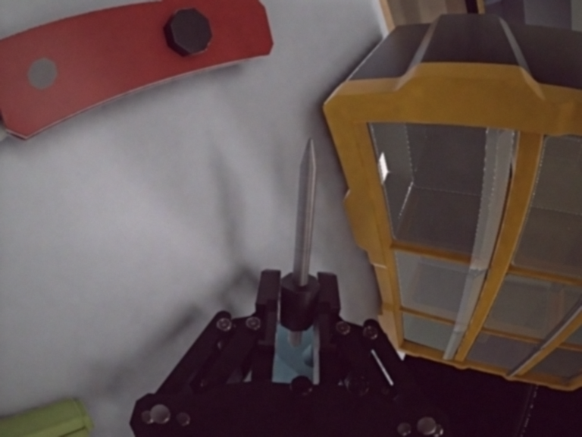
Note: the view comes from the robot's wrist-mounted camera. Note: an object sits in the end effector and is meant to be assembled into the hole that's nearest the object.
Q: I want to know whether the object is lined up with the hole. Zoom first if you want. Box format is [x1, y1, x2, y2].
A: [190, 180, 400, 390]
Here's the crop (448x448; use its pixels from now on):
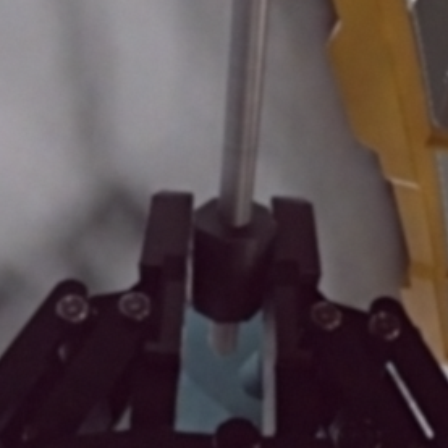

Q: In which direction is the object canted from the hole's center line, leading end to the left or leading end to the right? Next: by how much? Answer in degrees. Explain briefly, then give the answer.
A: Leading end at (222, 351)
50 mm back along its center line: (240, 141)
If it were straight, that would be at (199, 140)
The difference has a component of 40.6 px to the right
At about 5.97 px/mm, that's 40.6 / 5.97 = 6.8 mm
Its rear end leans asin(6.8 / 50) = 8° that way, so its leading end points to the left
So: 8° left

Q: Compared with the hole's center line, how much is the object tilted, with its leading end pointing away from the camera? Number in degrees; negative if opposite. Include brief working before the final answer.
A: If it were straight, the object would be seen about 45° from end-on
It's seen about 44° from end-on
Its rear end leans 45 - 44 = 1° nearer to the camera, so its leading end points further from the camera
So: 1

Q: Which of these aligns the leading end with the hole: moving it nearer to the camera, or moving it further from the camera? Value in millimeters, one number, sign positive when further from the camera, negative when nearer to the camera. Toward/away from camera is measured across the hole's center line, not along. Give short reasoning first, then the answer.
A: Leading end at (222, 351), hole at (280, 374)
Gap along the axis ≈ 10.4 mm
Pushed straight in, it lands at (226, 383)
Its miss has a component of 5.5 px nearer to the camera
Scale that way ≈ 3.25 px/mm
Offset = 5.5 / 3.25 = 1.7 mm
So: 1.7

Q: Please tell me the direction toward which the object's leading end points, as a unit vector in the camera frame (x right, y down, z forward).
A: [-0.05, 0.93, 0.37]
